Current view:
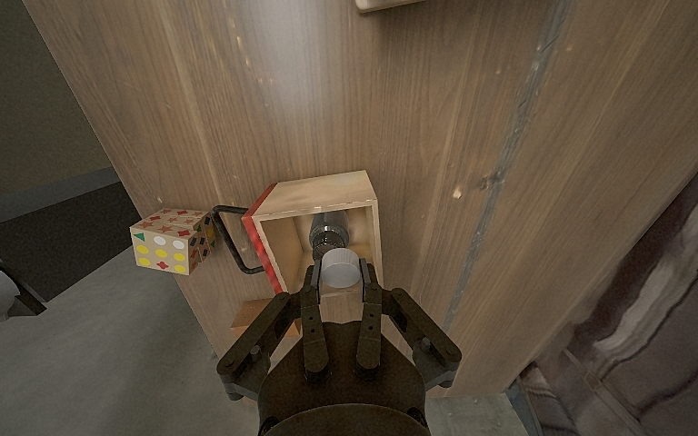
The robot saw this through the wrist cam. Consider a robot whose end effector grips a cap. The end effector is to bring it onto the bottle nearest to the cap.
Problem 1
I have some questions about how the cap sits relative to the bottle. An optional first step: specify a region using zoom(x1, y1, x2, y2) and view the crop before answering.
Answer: zoom(300, 220, 400, 320)
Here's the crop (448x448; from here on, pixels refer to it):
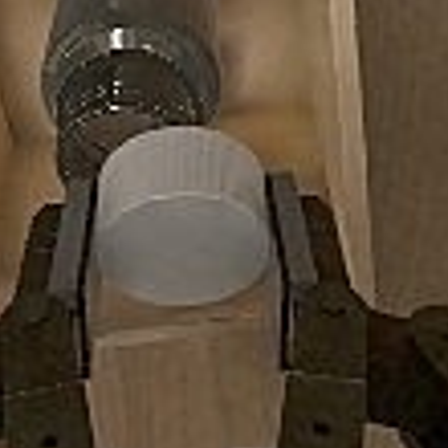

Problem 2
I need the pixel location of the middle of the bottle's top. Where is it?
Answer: [126, 163]

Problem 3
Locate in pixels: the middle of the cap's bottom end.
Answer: [182, 184]

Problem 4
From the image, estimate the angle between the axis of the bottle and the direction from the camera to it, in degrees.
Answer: 39.9°

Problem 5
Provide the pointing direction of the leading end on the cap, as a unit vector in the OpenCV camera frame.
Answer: [-0.05, -0.60, 0.80]

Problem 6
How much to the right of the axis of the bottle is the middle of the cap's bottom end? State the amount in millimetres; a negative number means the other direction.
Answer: +12.6

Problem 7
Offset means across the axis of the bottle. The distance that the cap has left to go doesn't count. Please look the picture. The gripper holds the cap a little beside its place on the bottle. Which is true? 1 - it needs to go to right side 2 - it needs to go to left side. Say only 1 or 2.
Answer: 2

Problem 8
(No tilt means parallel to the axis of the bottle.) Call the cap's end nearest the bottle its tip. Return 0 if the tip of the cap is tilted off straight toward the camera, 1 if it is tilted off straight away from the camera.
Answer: 0

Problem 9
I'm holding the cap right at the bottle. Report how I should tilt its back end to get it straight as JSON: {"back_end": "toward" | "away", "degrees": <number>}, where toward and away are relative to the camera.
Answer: {"back_end": "toward", "degrees": 7.7}
